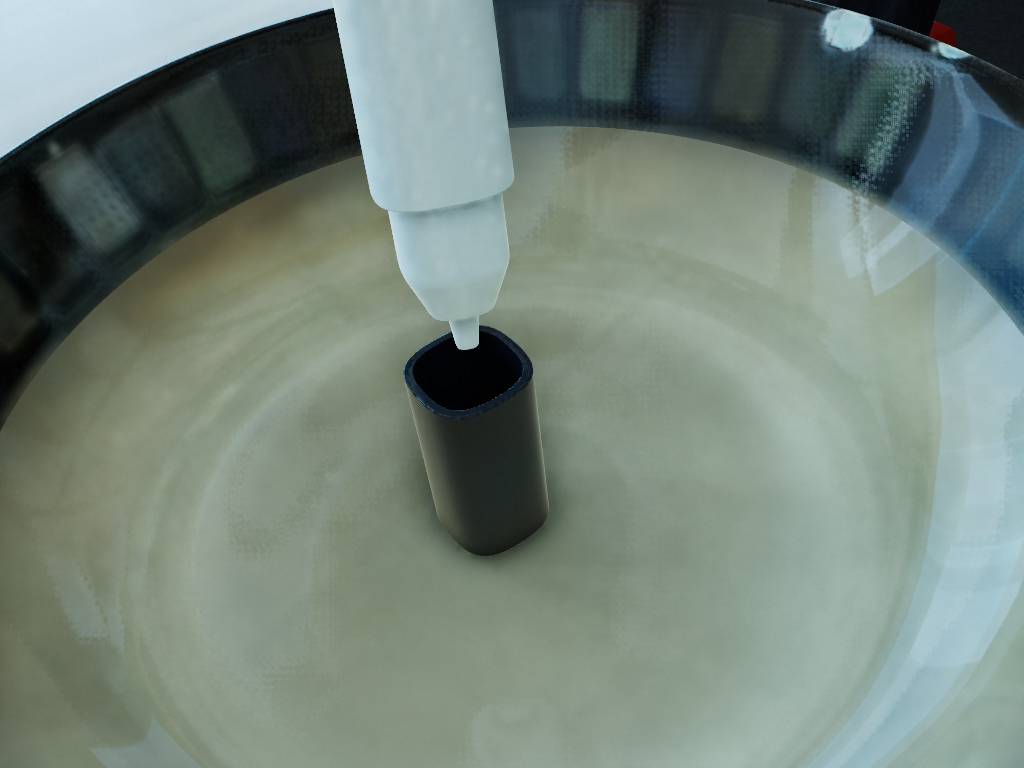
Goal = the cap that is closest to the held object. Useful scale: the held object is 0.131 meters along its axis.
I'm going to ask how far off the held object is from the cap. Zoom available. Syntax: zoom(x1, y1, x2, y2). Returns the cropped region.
zoom(230, 100, 660, 530)
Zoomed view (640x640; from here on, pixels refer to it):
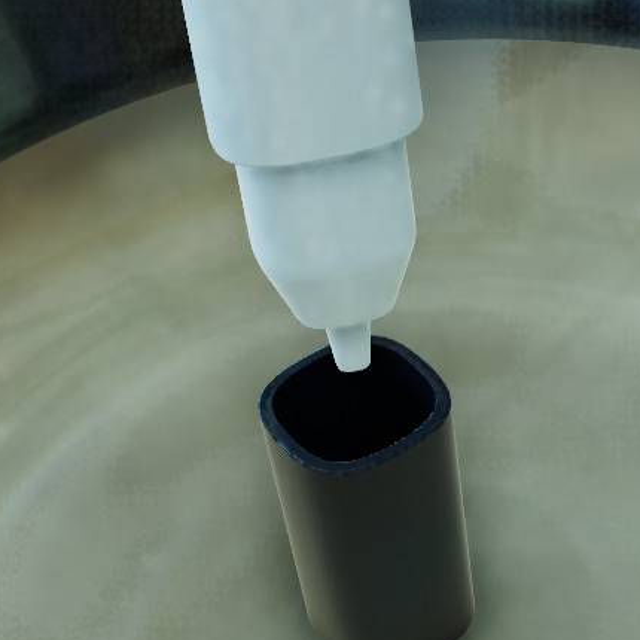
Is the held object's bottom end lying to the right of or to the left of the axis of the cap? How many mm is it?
0.6 mm right
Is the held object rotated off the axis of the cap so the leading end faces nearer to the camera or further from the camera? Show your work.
Leading end at (354, 368)
30 mm back along its center line: (305, 64)
If it were straight, that would be at (310, 99)
The difference has a component of 42.0 px further from the camera
At about 6.72 px/mm, that's 42.0 / 6.72 = 6.2 mm
Its top leans asin(6.2 / 30) = 12° that way, so its leading end points nearer to the camera
Final answer: nearer
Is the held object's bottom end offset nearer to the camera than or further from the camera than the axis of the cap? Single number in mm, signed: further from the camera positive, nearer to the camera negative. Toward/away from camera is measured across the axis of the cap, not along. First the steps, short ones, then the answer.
Leading end at (354, 368), cap at (353, 401)
Gap along the axis ≈ 8.4 mm
Pushed straight in, it lands at (364, 429)
Its miss has a component of 29.5 px nearer to the camera
Scale that way ≈ 7.1 px/mm
Offset = 29.5 / 7.1 = 4.2 mm
Final answer: -4.2
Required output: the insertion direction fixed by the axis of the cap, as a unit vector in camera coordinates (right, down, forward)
[0.09, 0.69, 0.72]
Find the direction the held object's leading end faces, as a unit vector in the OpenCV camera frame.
[0.11, 0.83, 0.55]
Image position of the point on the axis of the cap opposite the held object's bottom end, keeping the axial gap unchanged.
(343, 339)
